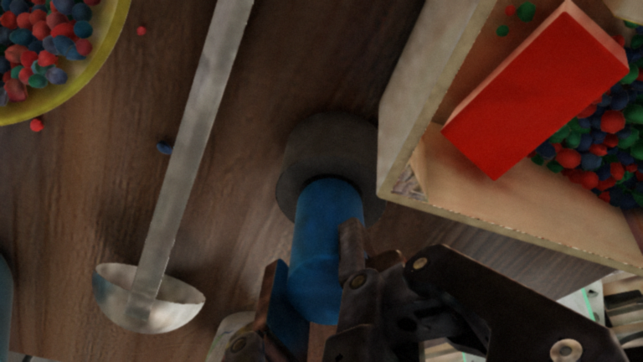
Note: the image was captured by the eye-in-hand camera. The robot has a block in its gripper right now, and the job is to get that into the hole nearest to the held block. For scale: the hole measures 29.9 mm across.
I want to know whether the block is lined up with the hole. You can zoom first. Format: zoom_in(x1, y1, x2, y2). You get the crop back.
zoom_in(250, 82, 530, 362)
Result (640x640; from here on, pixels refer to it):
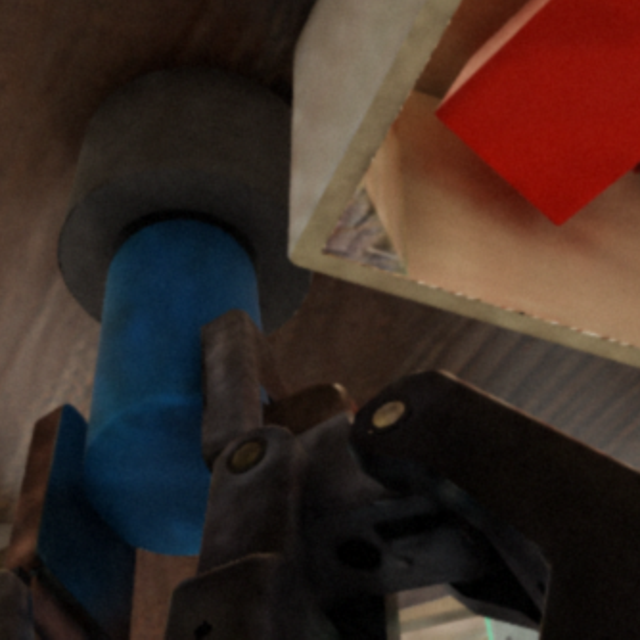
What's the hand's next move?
Swing the block's tail end 4 deg left and 15 deg farther from the camera, pivoting on its leading end. Then guide it straight in.
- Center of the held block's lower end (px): [181, 285]
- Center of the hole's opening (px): [183, 267]
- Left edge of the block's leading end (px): [106, 277]
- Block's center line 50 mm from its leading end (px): [180, 442]
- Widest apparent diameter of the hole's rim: 153 px
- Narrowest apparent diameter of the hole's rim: 111 px
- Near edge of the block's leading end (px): [189, 217]
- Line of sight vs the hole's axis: 43 deg
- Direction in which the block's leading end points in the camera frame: [0.02, -0.45, 0.89]
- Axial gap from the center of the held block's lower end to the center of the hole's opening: 5 mm
